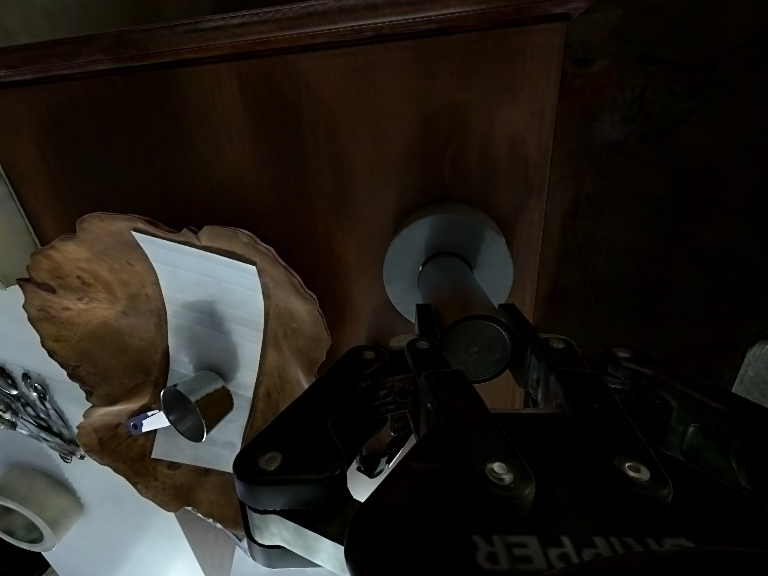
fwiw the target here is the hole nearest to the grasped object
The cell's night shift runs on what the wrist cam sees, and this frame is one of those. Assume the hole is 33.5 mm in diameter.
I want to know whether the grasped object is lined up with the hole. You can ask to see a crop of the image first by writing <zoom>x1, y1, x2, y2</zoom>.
<zoom>350, 220, 520, 390</zoom>
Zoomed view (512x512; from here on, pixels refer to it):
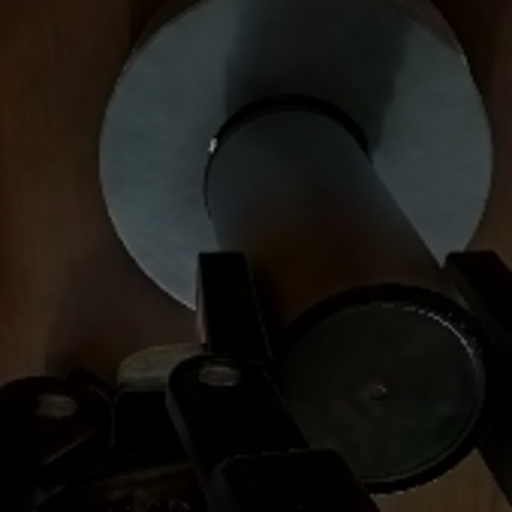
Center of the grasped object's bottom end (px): (285, 183)
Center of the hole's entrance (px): (289, 171)
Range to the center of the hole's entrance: 22.6 cm
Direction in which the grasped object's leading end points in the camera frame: [0.00, -0.37, 0.93]
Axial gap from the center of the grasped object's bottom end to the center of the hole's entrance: 5.8 mm
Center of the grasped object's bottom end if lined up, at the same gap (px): (288, 183)
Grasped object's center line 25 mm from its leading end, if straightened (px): (282, 241)
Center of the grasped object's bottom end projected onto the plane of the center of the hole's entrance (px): (285, 172)
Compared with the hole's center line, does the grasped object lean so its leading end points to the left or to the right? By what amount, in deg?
10° left
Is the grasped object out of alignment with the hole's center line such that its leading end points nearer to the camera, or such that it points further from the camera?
Further
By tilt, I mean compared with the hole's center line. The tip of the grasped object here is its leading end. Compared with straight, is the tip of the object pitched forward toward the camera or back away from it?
The tip is pitched back away from the camera.
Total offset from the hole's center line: 0.7 mm
